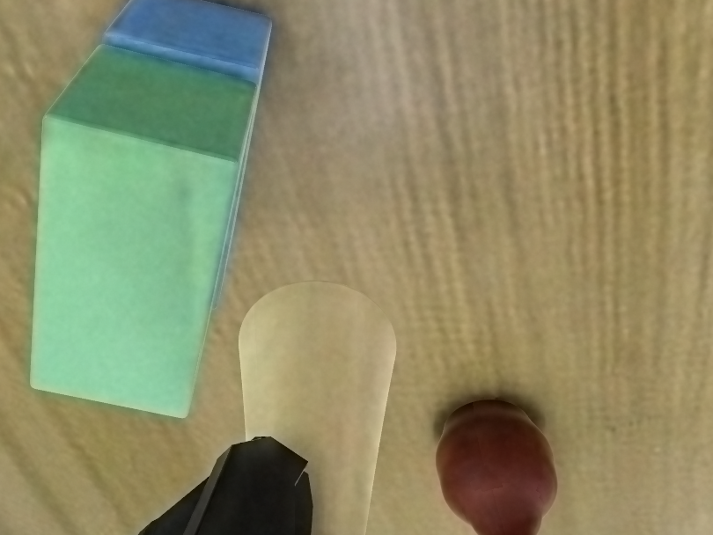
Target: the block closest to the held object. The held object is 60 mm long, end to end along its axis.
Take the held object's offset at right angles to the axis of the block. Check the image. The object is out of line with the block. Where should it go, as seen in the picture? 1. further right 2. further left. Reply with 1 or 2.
2
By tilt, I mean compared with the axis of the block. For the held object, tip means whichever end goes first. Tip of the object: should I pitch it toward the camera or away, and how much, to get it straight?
Toward, 4°
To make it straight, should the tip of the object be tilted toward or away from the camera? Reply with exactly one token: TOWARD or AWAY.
TOWARD
